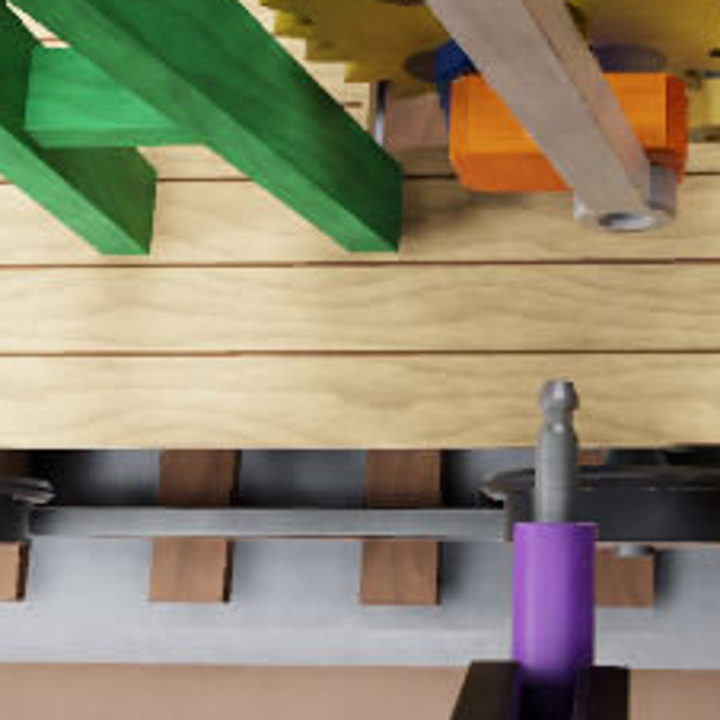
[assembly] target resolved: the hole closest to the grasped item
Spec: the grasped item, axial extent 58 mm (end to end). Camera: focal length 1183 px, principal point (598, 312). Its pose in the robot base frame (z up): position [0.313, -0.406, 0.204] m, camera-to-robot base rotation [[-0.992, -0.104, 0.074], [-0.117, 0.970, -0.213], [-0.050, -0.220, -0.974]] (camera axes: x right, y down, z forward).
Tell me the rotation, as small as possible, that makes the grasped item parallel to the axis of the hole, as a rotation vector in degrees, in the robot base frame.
[1, 0, 1]
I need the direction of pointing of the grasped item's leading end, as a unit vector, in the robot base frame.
[0.10, -0.99, 0.03]
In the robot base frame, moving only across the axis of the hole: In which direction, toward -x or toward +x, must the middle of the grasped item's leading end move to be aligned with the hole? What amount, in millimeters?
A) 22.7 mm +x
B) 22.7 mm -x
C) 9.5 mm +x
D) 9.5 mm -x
D
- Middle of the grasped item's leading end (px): (558, 382)
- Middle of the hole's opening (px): (625, 220)
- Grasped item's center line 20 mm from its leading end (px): (555, 525)
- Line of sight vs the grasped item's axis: 83°
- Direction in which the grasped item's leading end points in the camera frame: [0.01, -0.98, 0.19]
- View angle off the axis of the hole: 74°
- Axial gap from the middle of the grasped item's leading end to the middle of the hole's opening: 23.3 mm
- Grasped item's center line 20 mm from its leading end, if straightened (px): (557, 525)
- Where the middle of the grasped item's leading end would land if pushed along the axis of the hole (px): (560, 223)
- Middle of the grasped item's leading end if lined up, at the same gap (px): (625, 380)
